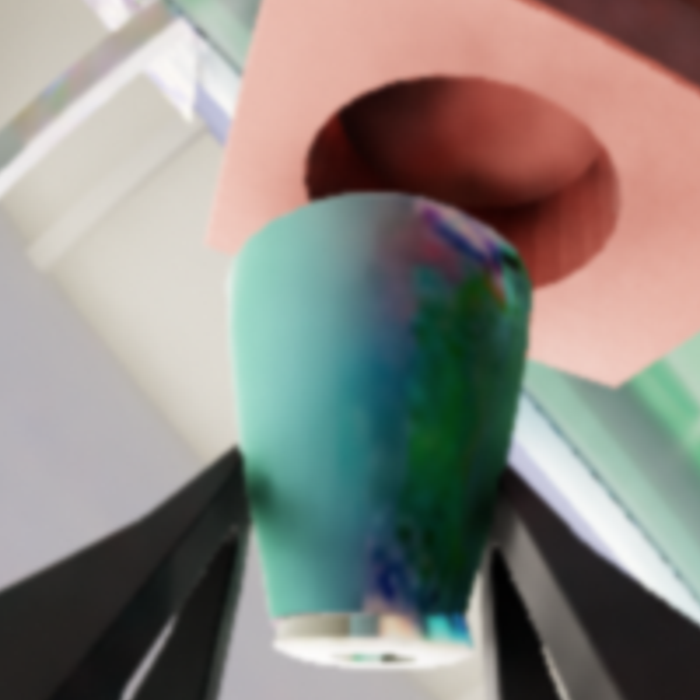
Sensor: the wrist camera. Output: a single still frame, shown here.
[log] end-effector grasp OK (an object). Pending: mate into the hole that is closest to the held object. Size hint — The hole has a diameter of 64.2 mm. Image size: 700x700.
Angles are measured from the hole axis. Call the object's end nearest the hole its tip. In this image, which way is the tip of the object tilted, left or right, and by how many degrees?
Left, 8 degrees

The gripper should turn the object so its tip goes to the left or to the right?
So the tip goes to the right.

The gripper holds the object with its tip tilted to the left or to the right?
The tip is tilted to the left.

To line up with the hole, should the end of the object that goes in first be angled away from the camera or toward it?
toward

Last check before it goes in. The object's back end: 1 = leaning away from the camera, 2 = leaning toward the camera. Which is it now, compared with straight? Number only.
2

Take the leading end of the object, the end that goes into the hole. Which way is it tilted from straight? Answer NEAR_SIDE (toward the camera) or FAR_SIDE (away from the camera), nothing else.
FAR_SIDE

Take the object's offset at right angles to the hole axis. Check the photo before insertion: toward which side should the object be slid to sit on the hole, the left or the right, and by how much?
The right, 13.3 mm

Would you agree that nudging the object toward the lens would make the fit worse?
No

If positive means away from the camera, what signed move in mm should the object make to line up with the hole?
-15.9 mm

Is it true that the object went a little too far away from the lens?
Yes
